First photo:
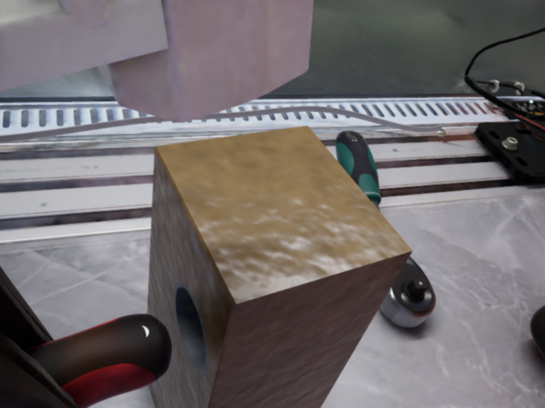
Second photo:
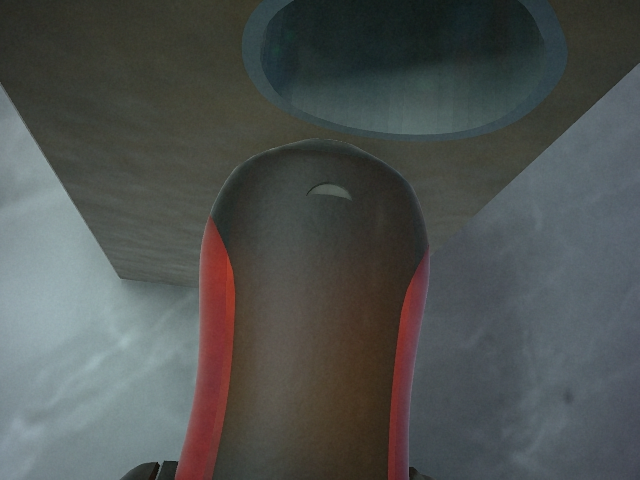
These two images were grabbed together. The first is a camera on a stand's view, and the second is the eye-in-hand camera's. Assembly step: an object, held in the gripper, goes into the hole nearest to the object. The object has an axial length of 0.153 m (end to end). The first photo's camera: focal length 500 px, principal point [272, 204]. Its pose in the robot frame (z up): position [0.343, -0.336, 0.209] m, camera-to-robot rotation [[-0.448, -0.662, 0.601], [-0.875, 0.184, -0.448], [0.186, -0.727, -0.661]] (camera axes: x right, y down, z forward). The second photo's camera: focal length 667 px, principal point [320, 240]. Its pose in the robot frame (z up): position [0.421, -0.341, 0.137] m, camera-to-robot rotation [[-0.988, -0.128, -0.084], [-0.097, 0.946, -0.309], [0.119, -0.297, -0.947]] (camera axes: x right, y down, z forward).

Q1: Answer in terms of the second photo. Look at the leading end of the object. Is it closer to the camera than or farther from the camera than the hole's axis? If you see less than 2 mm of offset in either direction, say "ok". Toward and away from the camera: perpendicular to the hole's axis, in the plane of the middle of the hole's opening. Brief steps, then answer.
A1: The second photo: leading end at [326, 154], hole at [400, 69]
The first photo: leading end at [168, 338], hole at [189, 328]
Let g be the gap along the axis, d the offset away from the second photo's camera, and s the offset to the right in the second photo
s ≈ -5.7 mm
In the second photo it looks 7.9 mm out along the axis: 0.84 g + 0.54 d + 0.03 s = 7.9
In the first photo it looks 0.8 mm across the axis (down is positive): 0.62 d + 0.79 s = 0.8
Solving: g = 4.1 mm, d = 8.6 mm
So: farther

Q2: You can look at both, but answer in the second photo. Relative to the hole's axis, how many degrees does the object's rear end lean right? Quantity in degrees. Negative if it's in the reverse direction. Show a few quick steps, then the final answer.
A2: Leading end at [326, 154]
20 mm back along its center line: [302, 376]
If it were straight, that would be at [303, 374]
The difference has a component of 2.2 px left
At about 11.89 px/mm, that's 2.2 / 11.89 = 0.2 mm
Its rear end leans asin(0.2 / 20) = 1° that way, so its leading end points right
So: -1

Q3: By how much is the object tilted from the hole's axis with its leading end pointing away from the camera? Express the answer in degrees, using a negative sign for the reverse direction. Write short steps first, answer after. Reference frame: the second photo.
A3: Leading end at [326, 154]
20 mm back along its center line: [302, 376]
If it were straight, that would be at [303, 374]
The difference has a component of 3.0 px farther from the camera
At about 1.49 px/mm, that's 3.0 / 1.49 = 2.0 mm
Its rear end leans asin(2.0 / 20) = 6° that way, so its leading end points closer to the camera
So: -6

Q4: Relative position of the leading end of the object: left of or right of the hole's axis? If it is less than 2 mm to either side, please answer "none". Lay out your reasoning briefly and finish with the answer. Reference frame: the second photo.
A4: Leading end at [326, 154], hole at [400, 69]
Gap along the axis ≈ 4.0 mm
Pushed straight in, it lands at [330, 115]
Its miss has a component of 65.4 px left
Scale that way ≈ 11.46 px/mm
Offset = 65.4 / 11.46 = 5.7 mm
So: left
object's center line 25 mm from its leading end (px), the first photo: [77, 372]
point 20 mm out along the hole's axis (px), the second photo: [384, 311]
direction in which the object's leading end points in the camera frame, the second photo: [0.10, -0.97, 0.21]
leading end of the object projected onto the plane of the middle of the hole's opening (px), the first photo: [182, 333]
